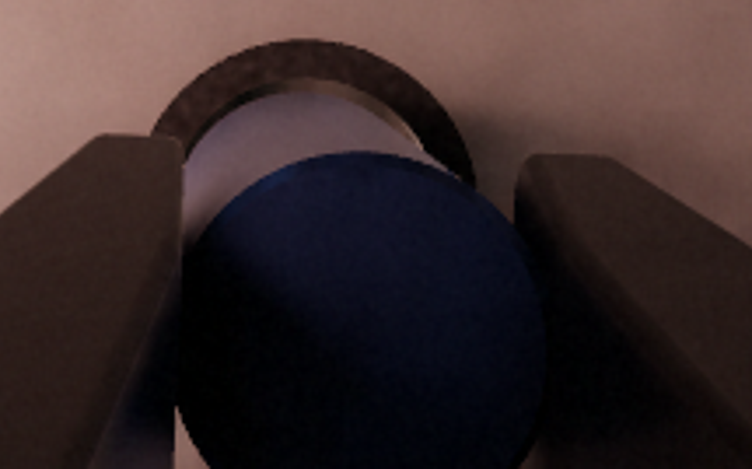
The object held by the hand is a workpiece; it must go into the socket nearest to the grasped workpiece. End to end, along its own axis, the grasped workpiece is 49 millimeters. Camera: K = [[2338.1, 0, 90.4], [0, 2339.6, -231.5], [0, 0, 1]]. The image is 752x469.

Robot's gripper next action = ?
Tilt the workpiece's back end 4.0° toward the bottom of the picture, pivoting on its leading end. Then guide it straight in.
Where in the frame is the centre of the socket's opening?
(305, 214)
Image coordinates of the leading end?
(301, 221)
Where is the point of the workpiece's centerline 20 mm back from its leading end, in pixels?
(322, 260)
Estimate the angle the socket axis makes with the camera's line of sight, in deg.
10.7
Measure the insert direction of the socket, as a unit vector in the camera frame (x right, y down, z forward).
[0.01, 0.02, 1.00]
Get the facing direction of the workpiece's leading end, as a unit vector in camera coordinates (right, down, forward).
[0.04, 0.09, 1.00]
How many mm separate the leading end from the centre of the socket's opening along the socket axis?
Hard to tell when looking along the axis: about 0 to 15 mm. A look from the side would help.
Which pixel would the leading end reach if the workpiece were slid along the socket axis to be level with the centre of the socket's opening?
(297, 212)
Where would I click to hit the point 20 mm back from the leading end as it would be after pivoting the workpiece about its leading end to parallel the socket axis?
(331, 287)
